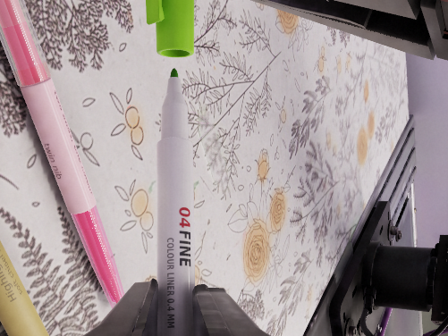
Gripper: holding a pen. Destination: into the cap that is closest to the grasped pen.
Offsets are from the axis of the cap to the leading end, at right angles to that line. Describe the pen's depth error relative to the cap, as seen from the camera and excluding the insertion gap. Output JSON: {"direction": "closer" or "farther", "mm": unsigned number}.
{"direction": "closer", "mm": 3.8}
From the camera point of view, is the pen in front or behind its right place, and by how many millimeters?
In front, 3.8 mm
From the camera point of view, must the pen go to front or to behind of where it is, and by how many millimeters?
To behind, 3.8 mm
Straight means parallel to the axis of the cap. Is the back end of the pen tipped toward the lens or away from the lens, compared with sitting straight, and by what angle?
Toward the lens, 19°
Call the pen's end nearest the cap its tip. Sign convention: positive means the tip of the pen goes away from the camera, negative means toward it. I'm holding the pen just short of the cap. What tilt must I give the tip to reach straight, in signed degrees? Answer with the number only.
-19
